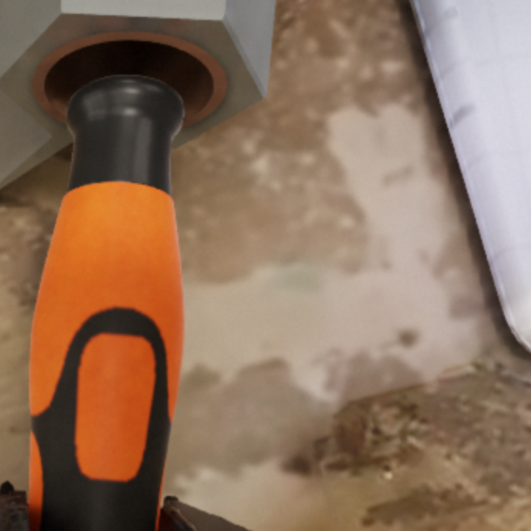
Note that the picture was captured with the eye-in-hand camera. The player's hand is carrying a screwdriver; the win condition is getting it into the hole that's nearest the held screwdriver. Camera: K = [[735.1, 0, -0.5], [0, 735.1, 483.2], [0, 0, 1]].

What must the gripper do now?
It's lined up and straight, so guide it straight in.

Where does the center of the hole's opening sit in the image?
[127, 91]

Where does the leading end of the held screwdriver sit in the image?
[125, 97]

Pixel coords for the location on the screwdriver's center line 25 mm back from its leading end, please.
[111, 283]

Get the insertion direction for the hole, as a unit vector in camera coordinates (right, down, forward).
[0.09, -1.00, 0.00]

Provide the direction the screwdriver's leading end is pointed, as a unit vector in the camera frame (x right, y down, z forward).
[0.08, -1.00, -0.01]

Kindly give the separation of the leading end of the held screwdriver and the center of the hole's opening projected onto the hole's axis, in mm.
1.4

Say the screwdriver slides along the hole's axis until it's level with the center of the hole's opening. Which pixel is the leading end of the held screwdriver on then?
[126, 87]

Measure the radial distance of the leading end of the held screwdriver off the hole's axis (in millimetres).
0.8

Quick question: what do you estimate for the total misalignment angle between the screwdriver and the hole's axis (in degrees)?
1
